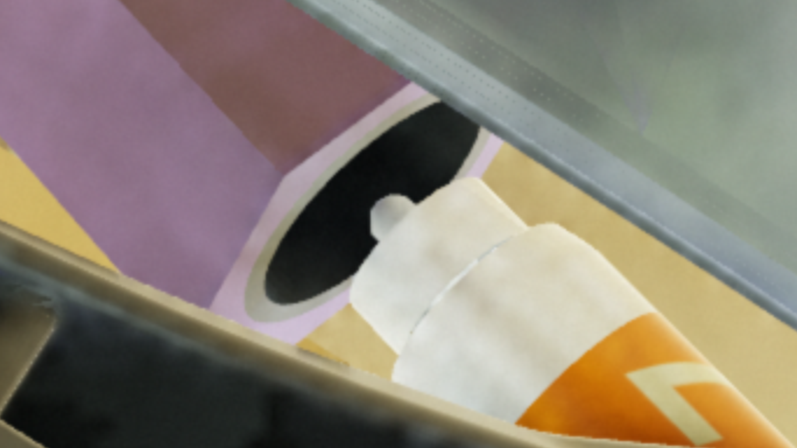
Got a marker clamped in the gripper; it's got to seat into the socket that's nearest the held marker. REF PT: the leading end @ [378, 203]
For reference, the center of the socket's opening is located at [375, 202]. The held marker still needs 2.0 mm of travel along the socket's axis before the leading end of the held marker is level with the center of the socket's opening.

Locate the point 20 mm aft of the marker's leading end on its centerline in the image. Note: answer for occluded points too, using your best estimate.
[573, 404]
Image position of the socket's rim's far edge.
[404, 233]
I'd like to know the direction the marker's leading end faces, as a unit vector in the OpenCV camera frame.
[-0.67, -0.66, 0.34]
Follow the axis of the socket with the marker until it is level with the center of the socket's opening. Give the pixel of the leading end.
[360, 183]
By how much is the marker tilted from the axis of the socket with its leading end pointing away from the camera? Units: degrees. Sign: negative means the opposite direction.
0
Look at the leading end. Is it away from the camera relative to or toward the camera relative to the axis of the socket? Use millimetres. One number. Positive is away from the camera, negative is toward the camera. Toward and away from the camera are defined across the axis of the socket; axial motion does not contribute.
-5.2
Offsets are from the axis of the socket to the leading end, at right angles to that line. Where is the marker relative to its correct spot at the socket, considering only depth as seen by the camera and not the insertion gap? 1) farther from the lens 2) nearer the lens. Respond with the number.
2
